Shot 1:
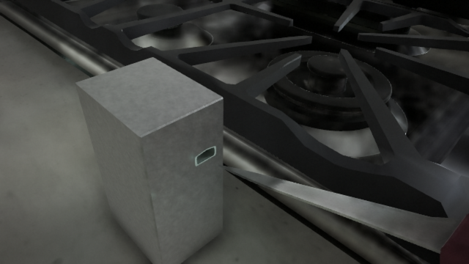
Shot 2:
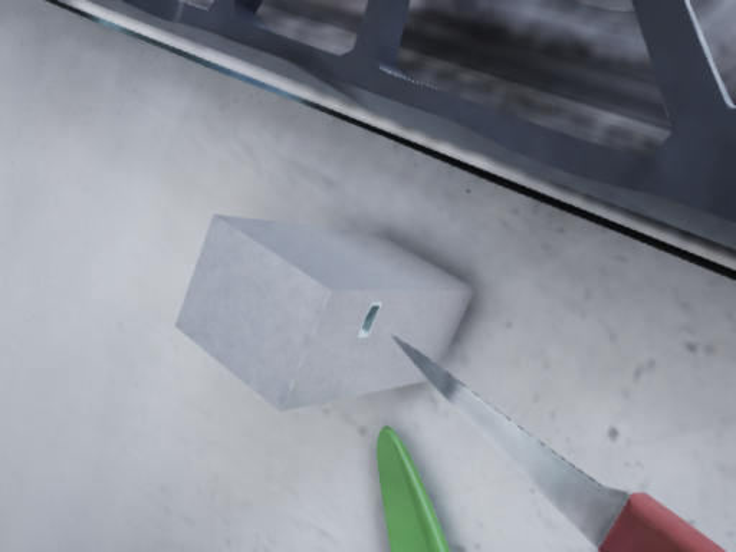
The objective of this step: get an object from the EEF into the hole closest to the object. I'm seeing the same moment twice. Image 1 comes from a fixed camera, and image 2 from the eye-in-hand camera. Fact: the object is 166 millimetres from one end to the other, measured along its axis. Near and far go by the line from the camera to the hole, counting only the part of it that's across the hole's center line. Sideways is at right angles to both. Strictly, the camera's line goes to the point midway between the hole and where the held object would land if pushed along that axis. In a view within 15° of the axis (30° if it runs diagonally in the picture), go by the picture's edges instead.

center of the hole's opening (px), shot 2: [369, 320]
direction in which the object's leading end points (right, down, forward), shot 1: [-0.67, -0.12, 0.73]
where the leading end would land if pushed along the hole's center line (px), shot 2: [369, 320]
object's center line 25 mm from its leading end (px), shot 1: [267, 180]
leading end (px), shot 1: [218, 165]
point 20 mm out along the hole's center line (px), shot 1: [242, 182]
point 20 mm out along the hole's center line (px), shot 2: [426, 356]
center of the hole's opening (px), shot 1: [205, 155]
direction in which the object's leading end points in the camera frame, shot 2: [-0.49, -0.39, 0.78]
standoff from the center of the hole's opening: 8 mm
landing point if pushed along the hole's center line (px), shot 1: [205, 155]

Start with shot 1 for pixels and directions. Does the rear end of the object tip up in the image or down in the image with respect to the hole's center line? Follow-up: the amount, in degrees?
13° up

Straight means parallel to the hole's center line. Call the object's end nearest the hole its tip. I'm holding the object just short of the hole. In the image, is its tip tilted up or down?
Down
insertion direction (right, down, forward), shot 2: [-0.73, -0.44, 0.52]

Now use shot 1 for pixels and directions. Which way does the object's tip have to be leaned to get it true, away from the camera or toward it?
Toward

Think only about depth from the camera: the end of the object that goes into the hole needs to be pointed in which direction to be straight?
Toward the camera
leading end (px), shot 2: [390, 334]
